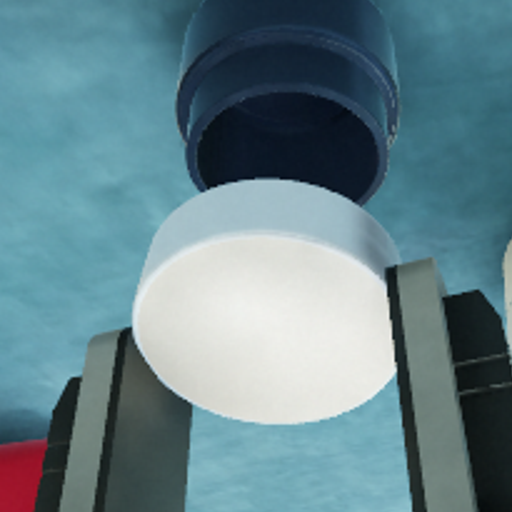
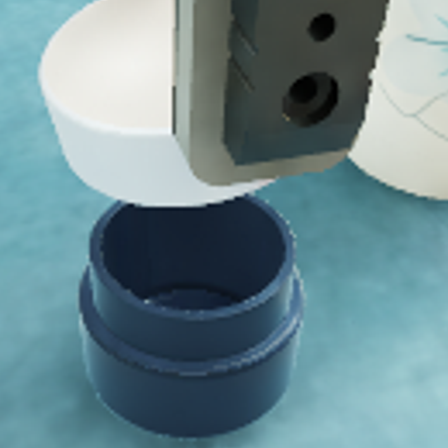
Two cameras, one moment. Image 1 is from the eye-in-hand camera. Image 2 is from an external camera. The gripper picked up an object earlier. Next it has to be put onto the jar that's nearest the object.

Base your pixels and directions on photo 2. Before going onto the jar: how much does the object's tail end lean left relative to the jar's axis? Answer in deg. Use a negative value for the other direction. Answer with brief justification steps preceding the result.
Leading end at (195, 116)
10 mm back along its center line: (183, 55)
If it were straight, that would be at (196, 53)
The difference has a component of 13.1 px left
At about 7.2 px/mm, that's 13.1 / 7.2 = 1.8 mm
Its tail end leans asin(1.8 / 10) = 10° that way, so its leading end points right
Answer: +10

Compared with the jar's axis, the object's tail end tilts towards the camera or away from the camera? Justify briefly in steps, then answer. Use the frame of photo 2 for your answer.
Leading end at (195, 116)
10 mm back along its center line: (183, 55)
If it were straight, that would be at (196, 53)
The difference has a component of 1.7 px towards the camera
At about 3.7 px/mm, that's 1.7 / 3.7 = 0.5 mm
Its tail end leans asin(0.5 / 10) = 3° that way, so its leading end points away from the camera
Answer: towards

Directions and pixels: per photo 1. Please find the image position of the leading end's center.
(275, 283)

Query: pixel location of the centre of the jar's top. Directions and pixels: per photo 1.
(287, 163)

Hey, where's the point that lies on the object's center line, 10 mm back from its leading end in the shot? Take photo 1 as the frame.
(270, 329)

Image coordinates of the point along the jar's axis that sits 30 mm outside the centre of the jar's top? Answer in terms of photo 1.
(286, 301)

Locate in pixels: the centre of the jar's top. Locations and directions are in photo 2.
(193, 243)

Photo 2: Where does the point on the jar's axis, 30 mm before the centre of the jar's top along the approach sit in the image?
(196, 89)

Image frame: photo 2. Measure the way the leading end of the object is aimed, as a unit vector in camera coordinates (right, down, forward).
[0.12, 0.62, 0.77]

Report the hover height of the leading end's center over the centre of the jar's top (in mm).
26.6

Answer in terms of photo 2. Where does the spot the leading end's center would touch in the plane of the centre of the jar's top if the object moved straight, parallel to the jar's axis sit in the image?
(192, 250)

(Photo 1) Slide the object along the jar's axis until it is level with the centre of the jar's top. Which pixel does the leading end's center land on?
(277, 163)

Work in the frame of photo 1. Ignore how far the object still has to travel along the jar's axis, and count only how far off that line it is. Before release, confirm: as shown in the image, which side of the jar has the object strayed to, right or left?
Left
